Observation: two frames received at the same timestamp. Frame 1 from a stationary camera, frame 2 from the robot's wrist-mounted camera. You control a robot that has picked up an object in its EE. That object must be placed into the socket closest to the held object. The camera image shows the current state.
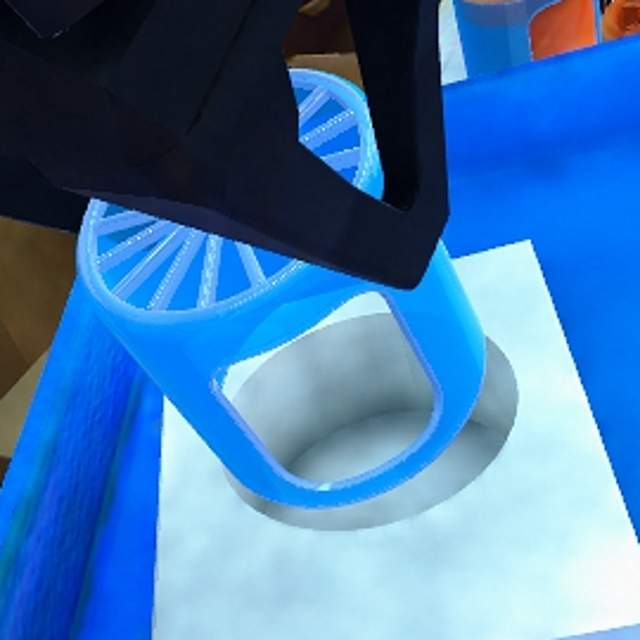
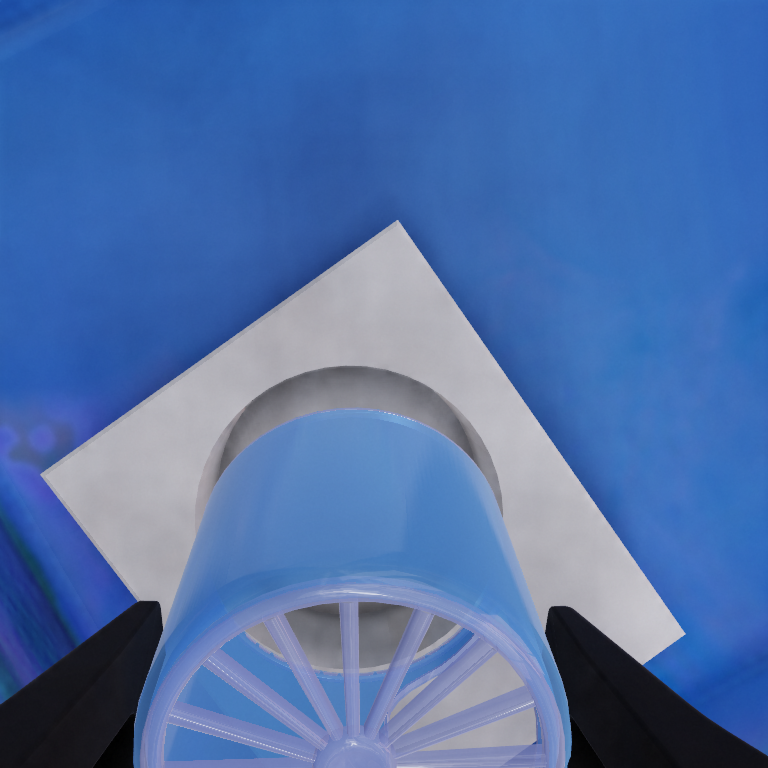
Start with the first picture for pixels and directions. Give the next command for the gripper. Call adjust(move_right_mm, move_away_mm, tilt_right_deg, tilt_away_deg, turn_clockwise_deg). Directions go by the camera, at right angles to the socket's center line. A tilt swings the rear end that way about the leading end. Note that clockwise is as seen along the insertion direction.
adjust(1.9, 2.4, 9, 9, 0)
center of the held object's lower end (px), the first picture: (342, 380)
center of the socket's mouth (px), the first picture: (362, 412)
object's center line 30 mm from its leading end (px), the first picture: (280, 285)
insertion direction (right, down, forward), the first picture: [0.32, 0.67, 0.67]
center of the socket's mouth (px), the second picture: (350, 519)
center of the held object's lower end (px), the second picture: (352, 550)
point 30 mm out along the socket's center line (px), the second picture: (353, 563)
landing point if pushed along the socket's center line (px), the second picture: (351, 534)
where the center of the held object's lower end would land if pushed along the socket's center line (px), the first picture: (356, 422)

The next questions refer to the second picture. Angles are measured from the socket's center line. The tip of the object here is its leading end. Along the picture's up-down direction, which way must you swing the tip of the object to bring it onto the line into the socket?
Downward
